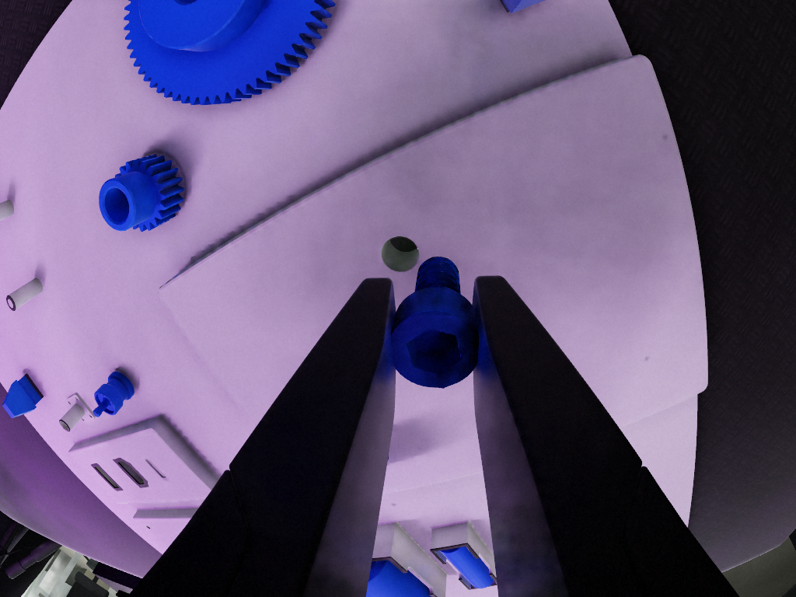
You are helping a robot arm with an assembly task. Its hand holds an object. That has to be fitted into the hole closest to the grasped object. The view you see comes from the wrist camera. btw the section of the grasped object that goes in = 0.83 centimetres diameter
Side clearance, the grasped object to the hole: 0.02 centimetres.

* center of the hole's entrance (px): (400, 254)
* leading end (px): (438, 275)
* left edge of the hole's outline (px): (381, 251)
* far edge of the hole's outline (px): (397, 271)
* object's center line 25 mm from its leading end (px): (432, 342)
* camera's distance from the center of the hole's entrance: 9.8 cm
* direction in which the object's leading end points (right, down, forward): [0.12, -0.44, 0.89]
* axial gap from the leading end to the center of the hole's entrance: 17 mm
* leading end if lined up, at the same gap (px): (390, 283)
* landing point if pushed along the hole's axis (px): (439, 246)
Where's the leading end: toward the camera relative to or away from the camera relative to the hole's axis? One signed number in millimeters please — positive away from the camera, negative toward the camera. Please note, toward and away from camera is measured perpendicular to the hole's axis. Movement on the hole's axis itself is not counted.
-4
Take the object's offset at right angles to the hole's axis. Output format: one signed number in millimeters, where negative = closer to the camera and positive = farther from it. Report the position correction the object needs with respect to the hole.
4
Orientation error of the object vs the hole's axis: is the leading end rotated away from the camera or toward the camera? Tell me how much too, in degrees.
away, 0.6°
